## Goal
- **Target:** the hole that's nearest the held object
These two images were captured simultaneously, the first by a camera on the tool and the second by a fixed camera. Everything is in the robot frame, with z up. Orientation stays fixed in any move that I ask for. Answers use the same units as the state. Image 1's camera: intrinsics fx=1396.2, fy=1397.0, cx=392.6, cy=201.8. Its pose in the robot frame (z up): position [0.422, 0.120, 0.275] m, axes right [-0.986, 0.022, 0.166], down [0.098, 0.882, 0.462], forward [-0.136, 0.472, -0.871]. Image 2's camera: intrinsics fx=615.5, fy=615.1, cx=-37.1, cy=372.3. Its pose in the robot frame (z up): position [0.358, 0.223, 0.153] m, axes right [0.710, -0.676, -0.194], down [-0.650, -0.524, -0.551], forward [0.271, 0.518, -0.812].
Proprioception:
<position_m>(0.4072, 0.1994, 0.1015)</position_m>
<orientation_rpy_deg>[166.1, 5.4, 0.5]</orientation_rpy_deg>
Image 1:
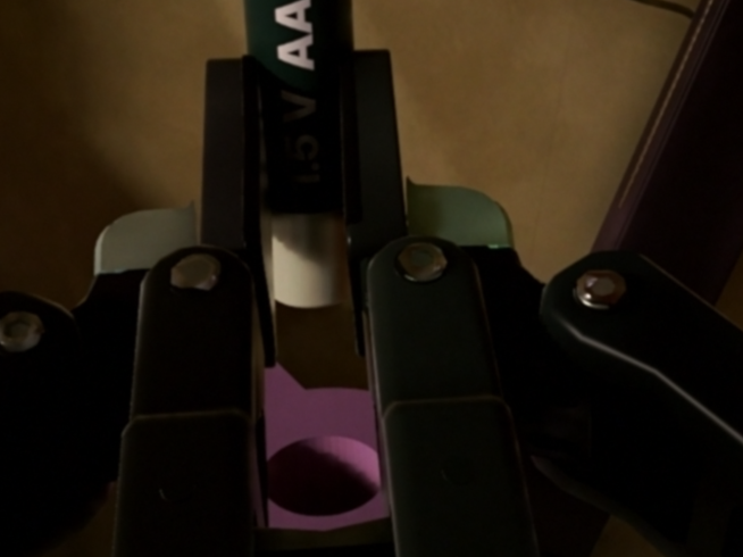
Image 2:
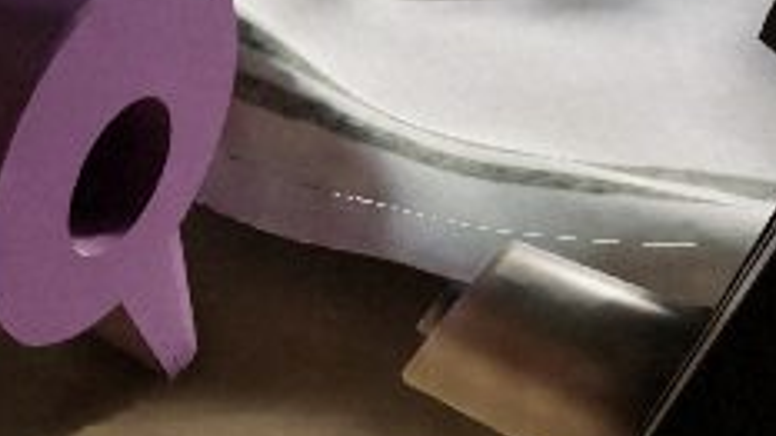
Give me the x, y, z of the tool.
(0.4072, 0.1994, 0.1015)

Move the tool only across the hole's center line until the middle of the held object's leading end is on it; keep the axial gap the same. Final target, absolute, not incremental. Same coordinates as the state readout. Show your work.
Now at (0.4072, 0.1994, 0.1015)
Move by (0.0001, 0.0000, -0.0021)
x: 0.4072 + 0.0001 = 0.4073
y: 0.1994 + 0.0000 = 0.1994
z: 0.1015 - 0.0021 = 0.0994
Answer: (0.4073, 0.1994, 0.0994)

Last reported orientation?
[166.1, 5.4, 0.5]

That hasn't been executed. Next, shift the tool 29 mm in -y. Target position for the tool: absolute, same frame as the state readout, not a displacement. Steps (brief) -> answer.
Now at (0.4072, 0.1994, 0.1015)
Move by (0.0000, -0.0290, 0.0000)
x: 0.4072 + 0.0000 = 0.4072
y: 0.1994 - 0.0290 = 0.1704
z: 0.1015 + 0.0000 = 0.1015
Answer: (0.4072, 0.1704, 0.1015)
